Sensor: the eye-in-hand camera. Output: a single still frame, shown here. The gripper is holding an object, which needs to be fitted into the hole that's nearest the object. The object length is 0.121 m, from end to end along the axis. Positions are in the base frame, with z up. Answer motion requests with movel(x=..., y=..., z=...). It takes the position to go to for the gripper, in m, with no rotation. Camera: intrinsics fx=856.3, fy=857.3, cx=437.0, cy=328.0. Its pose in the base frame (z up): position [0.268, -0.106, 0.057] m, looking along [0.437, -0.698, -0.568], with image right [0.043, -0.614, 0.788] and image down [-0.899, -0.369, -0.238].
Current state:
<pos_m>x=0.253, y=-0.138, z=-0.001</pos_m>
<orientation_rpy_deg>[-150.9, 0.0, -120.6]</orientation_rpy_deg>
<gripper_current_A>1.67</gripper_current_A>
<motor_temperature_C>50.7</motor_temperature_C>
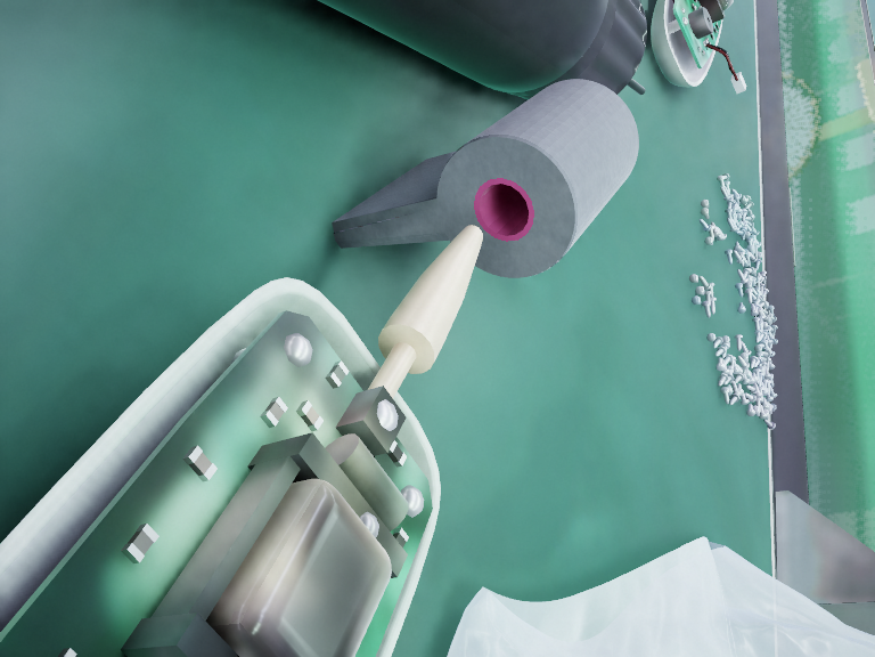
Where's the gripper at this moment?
x=0.253, y=-0.138, z=-0.001
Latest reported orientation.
[-150.9, 0.0, -120.6]
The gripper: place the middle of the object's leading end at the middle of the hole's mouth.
movel(x=0.260, y=-0.144, z=-0.001)
